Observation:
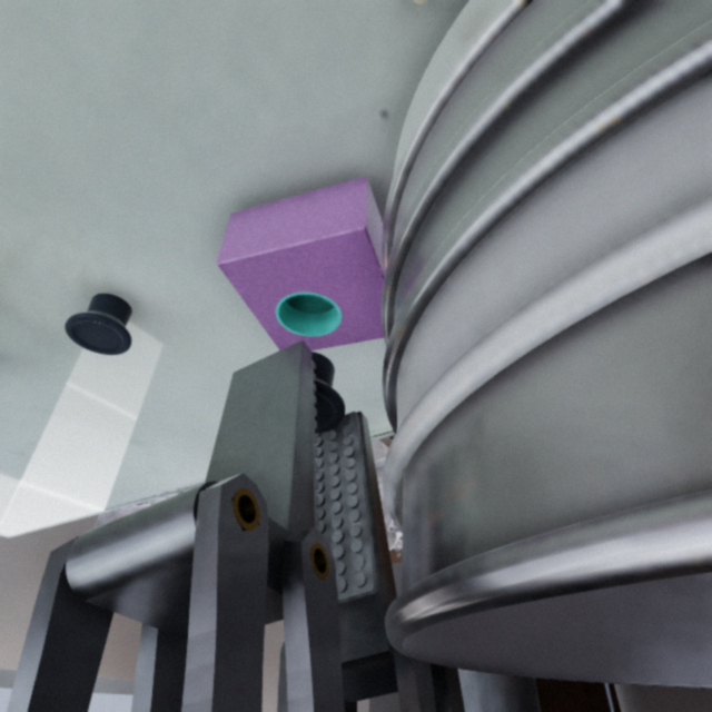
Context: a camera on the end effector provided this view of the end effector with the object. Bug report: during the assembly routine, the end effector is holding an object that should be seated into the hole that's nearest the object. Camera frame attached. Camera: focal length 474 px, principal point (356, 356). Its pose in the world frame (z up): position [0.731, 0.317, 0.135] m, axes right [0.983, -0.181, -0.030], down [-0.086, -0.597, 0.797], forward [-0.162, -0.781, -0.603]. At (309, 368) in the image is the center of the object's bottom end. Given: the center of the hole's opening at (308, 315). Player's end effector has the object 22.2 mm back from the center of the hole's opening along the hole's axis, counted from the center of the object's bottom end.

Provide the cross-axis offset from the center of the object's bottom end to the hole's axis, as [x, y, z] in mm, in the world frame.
[-2.1, 0.7, 0.0]

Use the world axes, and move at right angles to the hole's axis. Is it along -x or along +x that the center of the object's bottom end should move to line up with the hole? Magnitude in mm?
2.1 mm -x

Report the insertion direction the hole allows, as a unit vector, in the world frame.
[0.00, 0.00, -1.00]

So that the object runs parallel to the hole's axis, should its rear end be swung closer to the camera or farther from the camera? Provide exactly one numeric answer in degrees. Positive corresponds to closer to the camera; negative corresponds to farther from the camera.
-6

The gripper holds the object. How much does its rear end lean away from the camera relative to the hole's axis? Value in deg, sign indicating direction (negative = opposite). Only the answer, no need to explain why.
-6

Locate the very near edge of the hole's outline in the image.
(310, 294)

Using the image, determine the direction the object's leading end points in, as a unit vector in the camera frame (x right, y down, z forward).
[0.05, -0.72, 0.69]

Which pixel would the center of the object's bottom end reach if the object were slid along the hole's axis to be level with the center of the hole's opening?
(315, 316)

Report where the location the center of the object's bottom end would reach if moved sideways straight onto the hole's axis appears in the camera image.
(302, 367)
